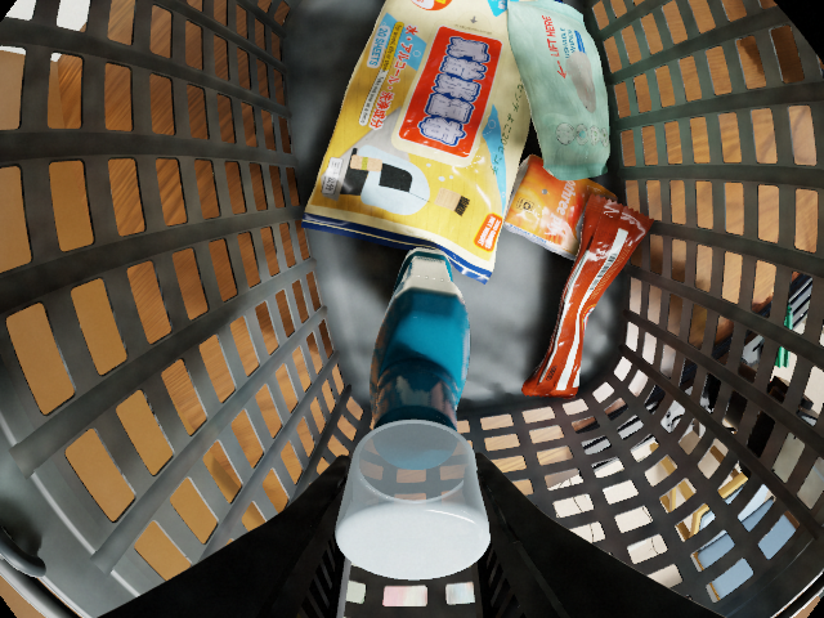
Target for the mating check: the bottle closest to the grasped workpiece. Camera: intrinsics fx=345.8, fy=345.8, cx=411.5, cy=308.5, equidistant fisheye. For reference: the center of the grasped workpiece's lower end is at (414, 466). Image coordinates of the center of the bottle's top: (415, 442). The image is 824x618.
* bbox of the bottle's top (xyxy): [372, 408, 457, 472]
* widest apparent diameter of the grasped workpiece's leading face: 123 px
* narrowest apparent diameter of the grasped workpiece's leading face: 85 px
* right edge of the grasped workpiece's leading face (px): (475, 466)
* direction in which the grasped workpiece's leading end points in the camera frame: [0.02, -0.32, 0.95]
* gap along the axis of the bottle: 11.7 mm
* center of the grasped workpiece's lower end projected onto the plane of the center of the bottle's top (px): (415, 438)
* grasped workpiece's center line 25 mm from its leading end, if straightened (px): (410, 542)
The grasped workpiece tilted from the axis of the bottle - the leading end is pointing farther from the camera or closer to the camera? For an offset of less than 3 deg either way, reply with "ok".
ok
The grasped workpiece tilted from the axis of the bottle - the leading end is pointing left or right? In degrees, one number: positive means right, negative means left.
-1
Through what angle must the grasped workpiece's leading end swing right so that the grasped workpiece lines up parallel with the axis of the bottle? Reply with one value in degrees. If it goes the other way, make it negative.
1
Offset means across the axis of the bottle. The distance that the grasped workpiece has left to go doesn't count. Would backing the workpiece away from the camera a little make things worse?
No
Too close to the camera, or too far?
Too close.
